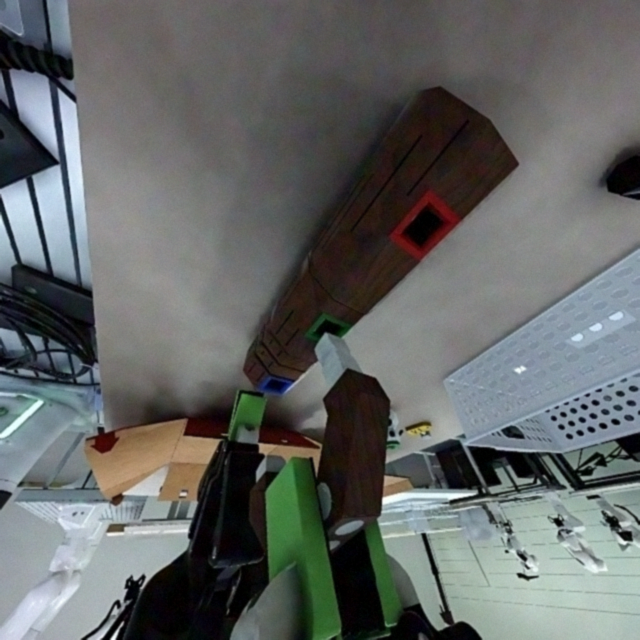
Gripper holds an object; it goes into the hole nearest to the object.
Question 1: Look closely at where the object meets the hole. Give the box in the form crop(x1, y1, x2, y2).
crop(240, 270, 410, 440)
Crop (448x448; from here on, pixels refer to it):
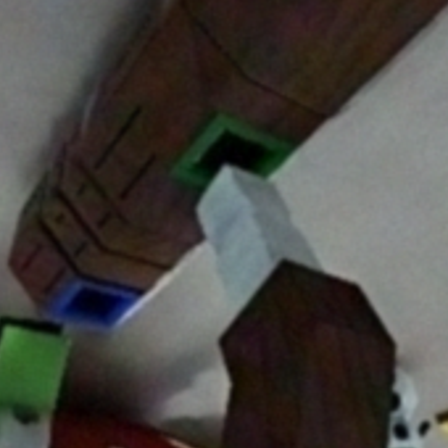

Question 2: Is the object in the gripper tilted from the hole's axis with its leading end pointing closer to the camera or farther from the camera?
Farther

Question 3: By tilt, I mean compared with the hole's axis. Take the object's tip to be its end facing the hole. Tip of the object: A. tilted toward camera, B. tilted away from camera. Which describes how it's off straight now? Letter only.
B

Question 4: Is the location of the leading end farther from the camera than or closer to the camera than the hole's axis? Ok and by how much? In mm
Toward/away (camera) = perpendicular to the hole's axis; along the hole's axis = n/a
Closer, 3.8 mm

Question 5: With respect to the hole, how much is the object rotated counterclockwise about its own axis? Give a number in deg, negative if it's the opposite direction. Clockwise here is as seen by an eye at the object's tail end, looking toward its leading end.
-2

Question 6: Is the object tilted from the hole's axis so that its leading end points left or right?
Left

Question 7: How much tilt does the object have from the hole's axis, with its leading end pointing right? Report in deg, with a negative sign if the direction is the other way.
-11
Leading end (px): (230, 186)
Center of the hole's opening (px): (232, 161)
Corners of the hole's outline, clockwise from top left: (224, 130), (276, 152), (239, 189), (189, 170)
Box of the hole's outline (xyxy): [189, 130, 276, 189]
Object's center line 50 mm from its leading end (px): (330, 403)
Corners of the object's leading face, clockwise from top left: (223, 159), (263, 175), (236, 211), (197, 197)
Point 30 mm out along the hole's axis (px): (248, 278)
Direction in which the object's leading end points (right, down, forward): [-0.24, -0.50, 0.84]
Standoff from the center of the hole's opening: 10.4 mm
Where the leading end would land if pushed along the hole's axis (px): (225, 150)
